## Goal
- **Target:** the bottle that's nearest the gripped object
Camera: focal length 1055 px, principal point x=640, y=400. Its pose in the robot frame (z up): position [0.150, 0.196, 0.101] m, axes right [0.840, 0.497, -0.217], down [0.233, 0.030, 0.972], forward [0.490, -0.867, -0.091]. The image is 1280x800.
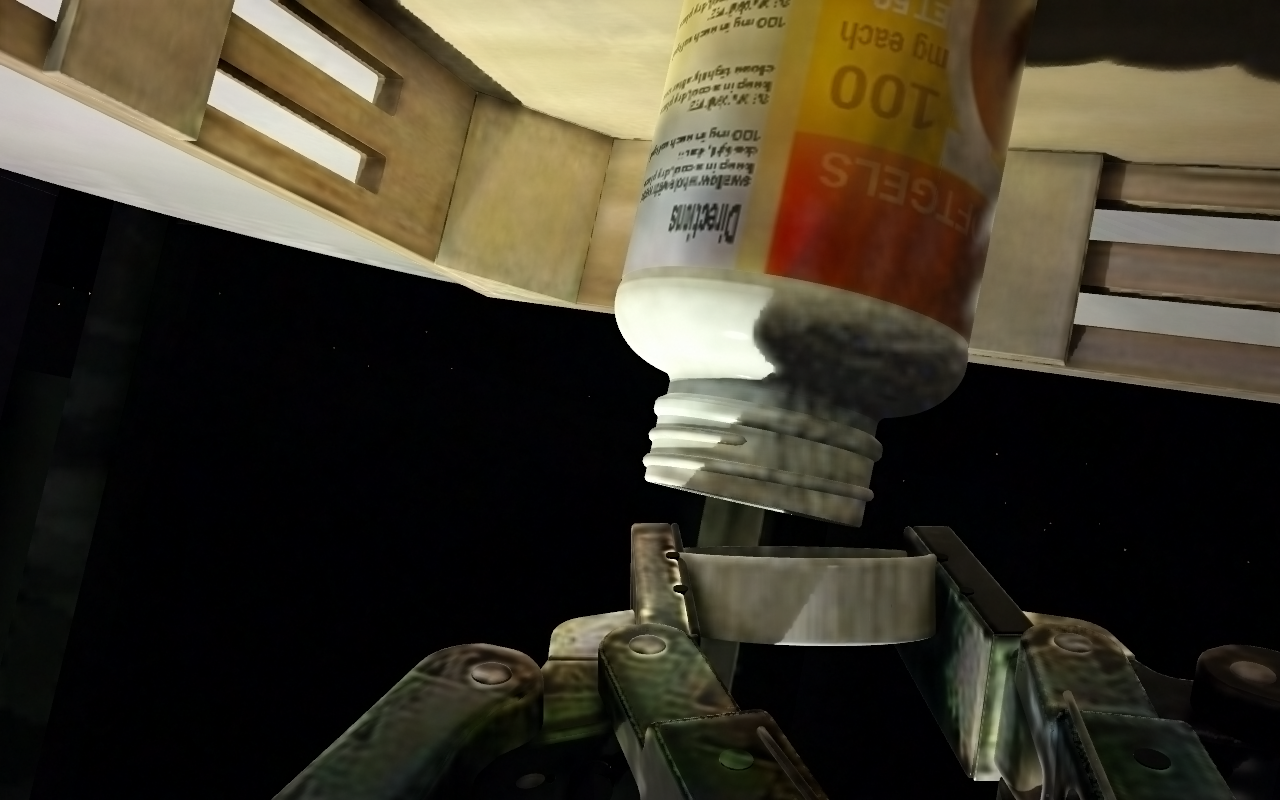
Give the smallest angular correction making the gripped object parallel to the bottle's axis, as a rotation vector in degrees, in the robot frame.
[6, -10, 0]
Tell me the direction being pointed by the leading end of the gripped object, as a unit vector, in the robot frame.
[-0.18, -0.11, -0.98]
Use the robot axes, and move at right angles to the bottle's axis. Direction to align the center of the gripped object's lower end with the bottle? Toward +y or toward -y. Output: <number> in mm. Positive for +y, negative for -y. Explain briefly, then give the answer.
Move to the right ≈ -8.7 mm, along [0.79, 0.62, 0.00]
Move further from the camera ≈ 5.6 mm, along [0.62, -0.79, 0.00]
y: -8.7 × 0.62 + 5.6 × -0.79 = -9.8 mm
Answer: -9.8
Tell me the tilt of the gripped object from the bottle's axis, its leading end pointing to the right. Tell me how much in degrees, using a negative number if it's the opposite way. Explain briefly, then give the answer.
Leading end at x=799, y=551
10 mm back along its center line: x=800, y=618
If it were straight, that would be at x=786, y=617
The difference has a component of 14.0 px to the right
At about 6.76 px/mm, that's 14.0 / 6.76 = 2.1 mm
Its rear end leans asin(2.1 / 10) = 12° that way, so its leading end points to the left
Answer: -12
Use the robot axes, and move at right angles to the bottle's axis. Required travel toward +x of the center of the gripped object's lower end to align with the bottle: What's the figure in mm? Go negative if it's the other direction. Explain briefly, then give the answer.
Move to the right ≈ -8.7 mm, along [0.79, 0.62, 0.00]
Move further from the camera ≈ 5.6 mm, along [0.62, -0.79, 0.00]
x: -8.7 × 0.79 + 5.6 × 0.62 = -3.4 mm
Answer: -3.4
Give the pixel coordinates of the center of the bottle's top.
x=751, y=503
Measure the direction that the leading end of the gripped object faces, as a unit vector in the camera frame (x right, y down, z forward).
[0.01, -1.00, 0.10]
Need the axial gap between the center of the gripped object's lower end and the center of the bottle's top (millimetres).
5.6
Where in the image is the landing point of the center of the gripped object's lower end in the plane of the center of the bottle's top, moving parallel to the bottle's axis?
x=807, y=515
